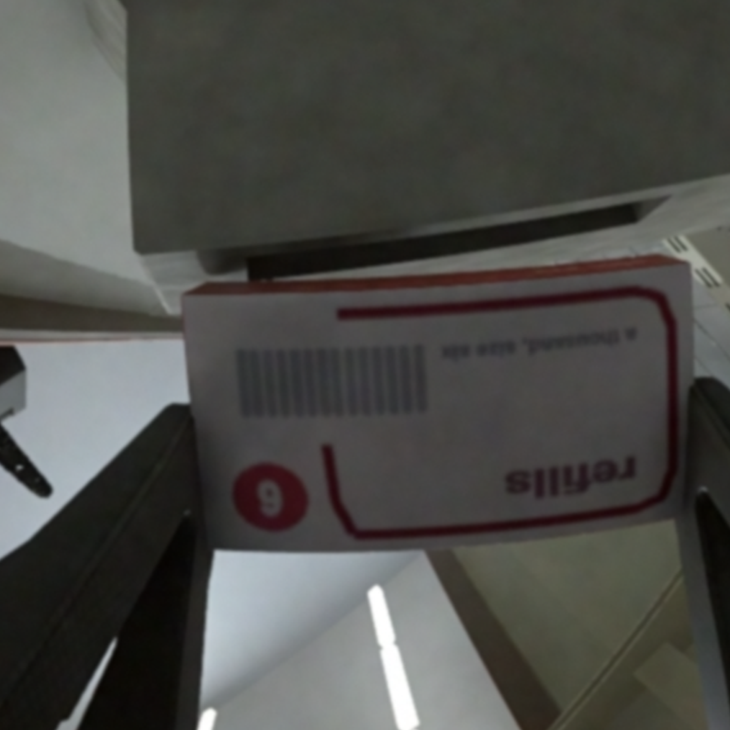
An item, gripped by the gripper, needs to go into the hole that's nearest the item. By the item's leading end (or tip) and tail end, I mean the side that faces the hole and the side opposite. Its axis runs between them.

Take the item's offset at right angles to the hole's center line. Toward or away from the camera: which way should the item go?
Away from the camera
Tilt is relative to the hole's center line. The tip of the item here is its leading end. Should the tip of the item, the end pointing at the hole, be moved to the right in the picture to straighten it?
No
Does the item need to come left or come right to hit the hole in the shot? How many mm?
Right, 5.5 mm
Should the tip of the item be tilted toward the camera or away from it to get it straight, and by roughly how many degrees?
Away from the camera, 19°
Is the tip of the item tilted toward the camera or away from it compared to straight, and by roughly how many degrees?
Toward the camera, 19°
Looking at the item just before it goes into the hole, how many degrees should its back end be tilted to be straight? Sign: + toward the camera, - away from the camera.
+19°
